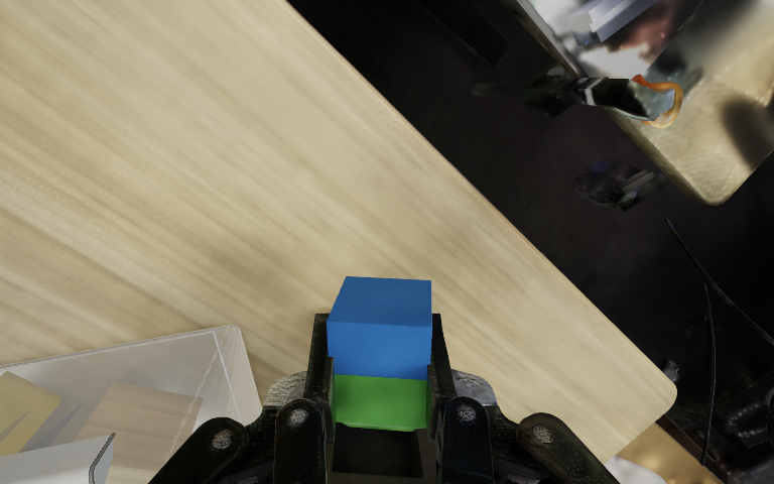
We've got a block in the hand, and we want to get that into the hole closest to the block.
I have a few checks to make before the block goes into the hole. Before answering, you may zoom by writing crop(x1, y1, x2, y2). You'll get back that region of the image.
crop(240, 224, 500, 484)
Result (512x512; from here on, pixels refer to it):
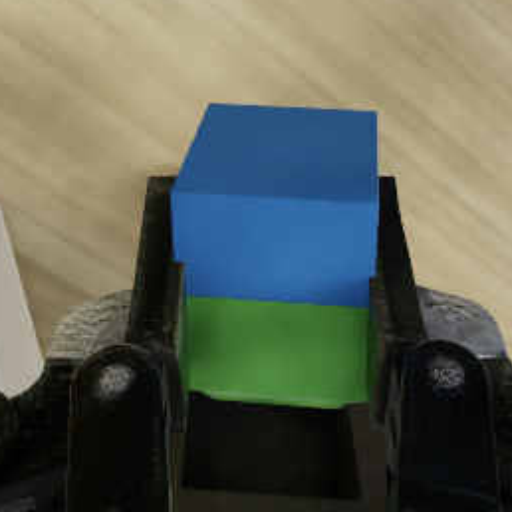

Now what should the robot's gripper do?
Tilt the block's tail end 8° right, pivoting on its leading end. Twist it 8° counterclockwise, as seen from its tail end. Then guide it straight in.

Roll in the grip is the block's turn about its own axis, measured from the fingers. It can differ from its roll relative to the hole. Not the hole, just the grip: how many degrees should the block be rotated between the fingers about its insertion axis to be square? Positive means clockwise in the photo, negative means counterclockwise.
-7°

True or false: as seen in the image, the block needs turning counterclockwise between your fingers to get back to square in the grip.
True
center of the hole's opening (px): (270, 421)
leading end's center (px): (282, 350)
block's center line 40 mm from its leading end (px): (283, 165)
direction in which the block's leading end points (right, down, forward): [-0.01, 0.94, 0.35]

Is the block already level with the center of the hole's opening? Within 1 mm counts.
no
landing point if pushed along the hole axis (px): (269, 422)
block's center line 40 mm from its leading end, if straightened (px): (316, 166)
